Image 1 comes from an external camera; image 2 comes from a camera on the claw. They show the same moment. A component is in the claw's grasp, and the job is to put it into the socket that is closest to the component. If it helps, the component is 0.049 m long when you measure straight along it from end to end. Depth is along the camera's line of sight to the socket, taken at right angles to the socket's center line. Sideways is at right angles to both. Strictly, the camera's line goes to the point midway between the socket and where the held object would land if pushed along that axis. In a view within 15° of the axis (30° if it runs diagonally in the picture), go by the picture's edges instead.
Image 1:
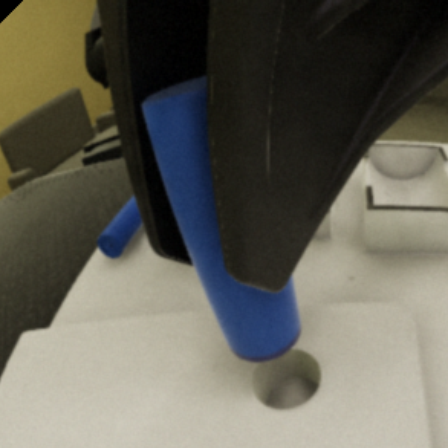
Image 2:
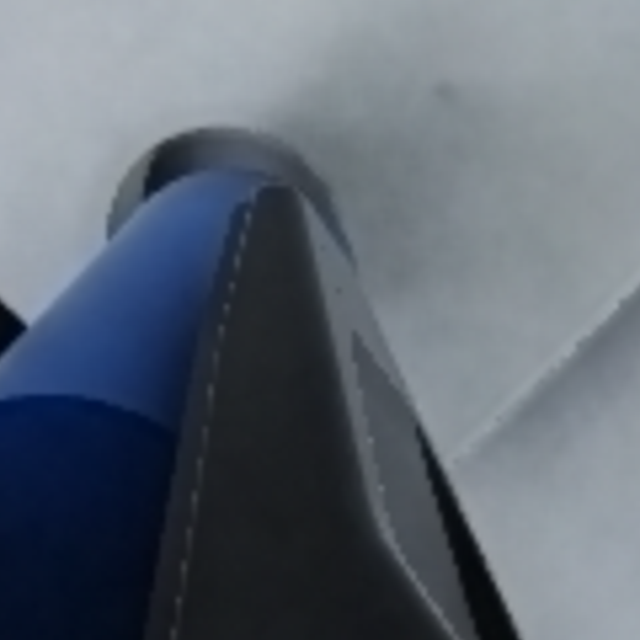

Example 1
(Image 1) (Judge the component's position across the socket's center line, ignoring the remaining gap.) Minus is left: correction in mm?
1.2 mm

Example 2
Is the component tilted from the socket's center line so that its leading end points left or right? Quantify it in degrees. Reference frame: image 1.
left, 1°

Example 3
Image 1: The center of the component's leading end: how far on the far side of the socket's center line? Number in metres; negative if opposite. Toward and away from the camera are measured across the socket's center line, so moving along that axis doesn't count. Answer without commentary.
0.0028

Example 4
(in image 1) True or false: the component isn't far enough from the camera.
False

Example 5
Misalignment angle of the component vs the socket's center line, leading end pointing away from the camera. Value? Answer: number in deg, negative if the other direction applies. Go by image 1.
0
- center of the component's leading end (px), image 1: (264, 331)
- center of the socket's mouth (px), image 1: (285, 377)
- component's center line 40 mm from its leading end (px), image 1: (215, 144)
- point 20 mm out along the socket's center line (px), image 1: (266, 321)
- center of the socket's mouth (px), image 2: (222, 241)
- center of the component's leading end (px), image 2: (235, 287)
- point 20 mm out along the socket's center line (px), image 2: (175, 307)
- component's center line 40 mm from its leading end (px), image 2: (104, 506)
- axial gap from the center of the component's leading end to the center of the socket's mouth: 0.0145 m
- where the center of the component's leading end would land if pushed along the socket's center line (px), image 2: (263, 241)
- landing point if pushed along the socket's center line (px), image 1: (277, 370)
